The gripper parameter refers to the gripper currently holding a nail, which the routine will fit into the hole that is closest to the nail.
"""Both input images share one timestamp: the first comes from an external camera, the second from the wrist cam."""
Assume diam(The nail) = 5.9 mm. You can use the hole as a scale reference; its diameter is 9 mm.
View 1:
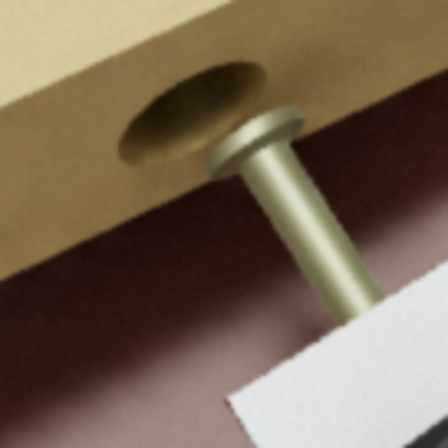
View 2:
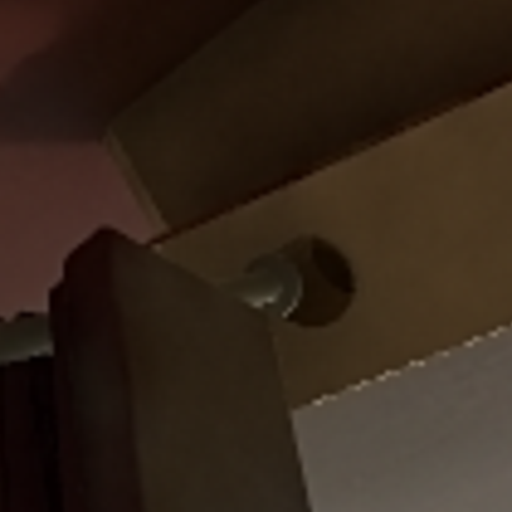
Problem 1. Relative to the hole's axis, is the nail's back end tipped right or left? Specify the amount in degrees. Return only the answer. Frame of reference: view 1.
1° right
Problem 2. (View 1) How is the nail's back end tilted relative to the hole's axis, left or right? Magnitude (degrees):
1° right
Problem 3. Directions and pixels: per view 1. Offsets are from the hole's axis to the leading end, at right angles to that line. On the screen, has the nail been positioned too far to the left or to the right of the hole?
It has been positioned too far to the right.
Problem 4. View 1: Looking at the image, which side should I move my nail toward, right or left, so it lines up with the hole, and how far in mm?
Left, 2 mm
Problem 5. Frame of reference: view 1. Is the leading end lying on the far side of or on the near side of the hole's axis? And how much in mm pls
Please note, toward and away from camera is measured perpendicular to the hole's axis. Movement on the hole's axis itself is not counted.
2 mm to the far side
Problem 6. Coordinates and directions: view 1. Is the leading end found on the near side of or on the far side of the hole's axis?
far side
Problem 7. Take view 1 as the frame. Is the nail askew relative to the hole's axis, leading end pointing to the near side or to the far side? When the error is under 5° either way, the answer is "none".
near side
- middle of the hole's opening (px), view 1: (192, 114)
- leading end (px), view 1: (249, 135)
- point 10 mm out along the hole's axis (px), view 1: (284, 262)
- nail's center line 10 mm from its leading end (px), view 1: (348, 290)
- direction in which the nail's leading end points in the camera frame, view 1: [-0.54, -0.82, 0.18]
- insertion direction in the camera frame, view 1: [-0.52, -0.77, 0.37]
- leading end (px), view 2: (274, 284)
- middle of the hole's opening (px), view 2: (309, 282)
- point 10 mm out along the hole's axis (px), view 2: (271, 309)
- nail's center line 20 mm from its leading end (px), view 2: (158, 309)
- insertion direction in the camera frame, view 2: [0.40, -0.18, 0.90]
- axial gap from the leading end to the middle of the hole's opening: 2 mm
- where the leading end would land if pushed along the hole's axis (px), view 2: (282, 279)
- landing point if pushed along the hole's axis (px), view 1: (231, 106)
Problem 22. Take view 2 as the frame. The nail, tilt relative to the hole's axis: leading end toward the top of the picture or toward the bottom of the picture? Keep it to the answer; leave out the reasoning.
down
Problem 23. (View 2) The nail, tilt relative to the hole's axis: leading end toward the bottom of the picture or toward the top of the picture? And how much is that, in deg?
7° down
